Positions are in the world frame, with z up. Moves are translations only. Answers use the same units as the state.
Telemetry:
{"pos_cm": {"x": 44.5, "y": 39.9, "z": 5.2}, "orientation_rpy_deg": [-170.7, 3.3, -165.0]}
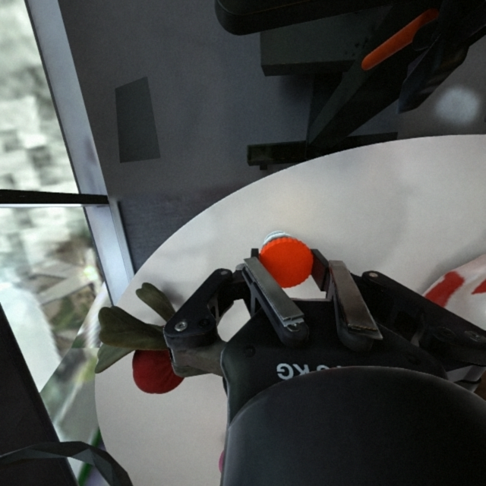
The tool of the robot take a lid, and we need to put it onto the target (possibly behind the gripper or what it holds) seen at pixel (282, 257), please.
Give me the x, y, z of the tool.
{"x": 44.5, "y": 39.9, "z": 5.2}
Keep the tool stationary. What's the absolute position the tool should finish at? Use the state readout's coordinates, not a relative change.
{"x": 44.5, "y": 39.9, "z": 5.2}
